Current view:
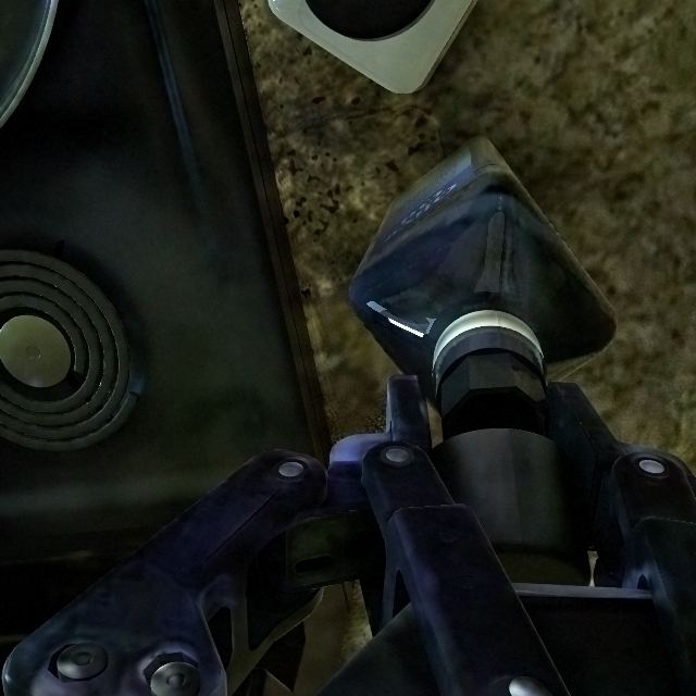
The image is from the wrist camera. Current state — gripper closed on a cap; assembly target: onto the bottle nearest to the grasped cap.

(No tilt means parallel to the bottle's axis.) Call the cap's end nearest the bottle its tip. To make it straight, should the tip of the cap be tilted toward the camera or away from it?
The tip should be tilted 27° away from the camera.

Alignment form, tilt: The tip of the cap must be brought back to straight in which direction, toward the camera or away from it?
The tip must be brought back 27° away from the camera.

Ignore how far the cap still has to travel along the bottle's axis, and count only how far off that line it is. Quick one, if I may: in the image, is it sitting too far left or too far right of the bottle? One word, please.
left

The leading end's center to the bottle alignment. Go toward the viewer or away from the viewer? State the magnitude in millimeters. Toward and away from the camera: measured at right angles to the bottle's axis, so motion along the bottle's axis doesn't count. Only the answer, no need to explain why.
0 mm

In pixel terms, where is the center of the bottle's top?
[496, 436]

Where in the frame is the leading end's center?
[493, 472]

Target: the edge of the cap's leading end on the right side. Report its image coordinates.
[571, 466]

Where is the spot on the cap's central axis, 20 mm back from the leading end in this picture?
[502, 559]

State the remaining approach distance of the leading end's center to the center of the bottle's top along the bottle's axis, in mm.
16 mm

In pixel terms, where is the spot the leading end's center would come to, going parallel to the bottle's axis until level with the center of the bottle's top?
[489, 438]
